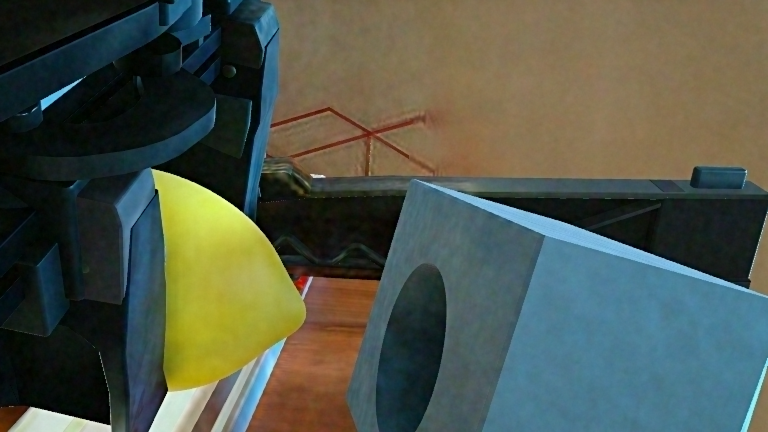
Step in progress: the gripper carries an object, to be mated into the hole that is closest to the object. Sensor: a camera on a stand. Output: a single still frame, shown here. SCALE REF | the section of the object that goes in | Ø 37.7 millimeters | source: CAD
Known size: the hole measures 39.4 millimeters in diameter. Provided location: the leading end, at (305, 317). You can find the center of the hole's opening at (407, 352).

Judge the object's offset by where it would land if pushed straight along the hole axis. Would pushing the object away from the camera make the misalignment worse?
No
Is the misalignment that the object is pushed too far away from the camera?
No
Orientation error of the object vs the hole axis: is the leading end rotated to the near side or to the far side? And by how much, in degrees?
0°
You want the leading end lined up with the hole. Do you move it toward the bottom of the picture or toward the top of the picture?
down
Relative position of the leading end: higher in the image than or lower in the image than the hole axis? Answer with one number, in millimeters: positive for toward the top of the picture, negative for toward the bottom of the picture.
2.4
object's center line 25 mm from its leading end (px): (177, 287)
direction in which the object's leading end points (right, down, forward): [0.94, 0.26, 0.24]
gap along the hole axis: 24.1 mm
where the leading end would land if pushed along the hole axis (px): (418, 342)
